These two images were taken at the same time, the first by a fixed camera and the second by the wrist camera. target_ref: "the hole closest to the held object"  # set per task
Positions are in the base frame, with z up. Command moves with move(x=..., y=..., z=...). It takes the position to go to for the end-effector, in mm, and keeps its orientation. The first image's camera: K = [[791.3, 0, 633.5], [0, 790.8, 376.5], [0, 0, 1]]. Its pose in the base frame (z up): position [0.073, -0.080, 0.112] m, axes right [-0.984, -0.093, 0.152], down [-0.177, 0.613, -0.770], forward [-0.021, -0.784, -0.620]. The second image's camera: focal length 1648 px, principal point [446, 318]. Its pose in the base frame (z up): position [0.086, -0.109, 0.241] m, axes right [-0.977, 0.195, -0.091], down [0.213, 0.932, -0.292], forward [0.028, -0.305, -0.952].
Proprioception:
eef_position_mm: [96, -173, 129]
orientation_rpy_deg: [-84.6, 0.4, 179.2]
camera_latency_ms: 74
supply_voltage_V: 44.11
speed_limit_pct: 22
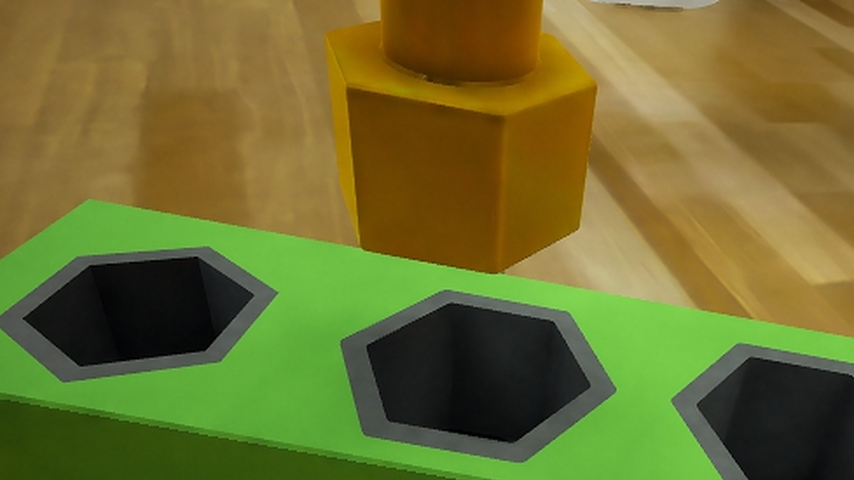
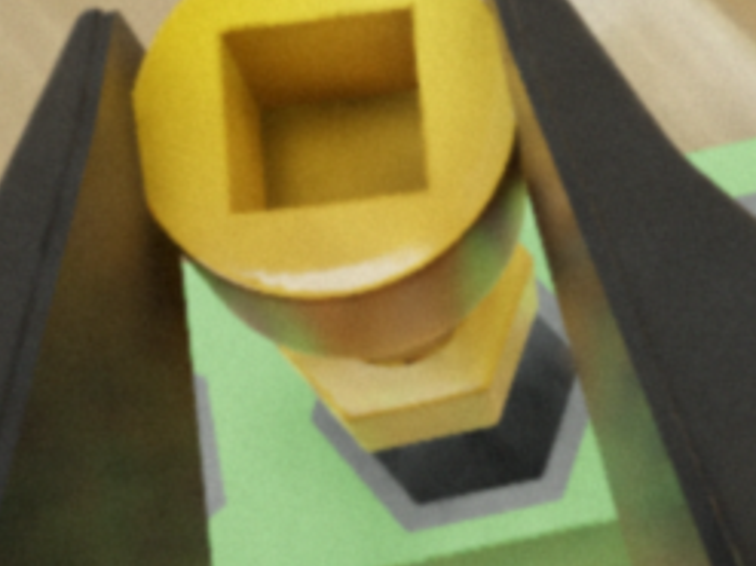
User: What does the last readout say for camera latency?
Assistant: 74 ms

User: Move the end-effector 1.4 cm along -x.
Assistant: move(x=82, y=-173, z=129)
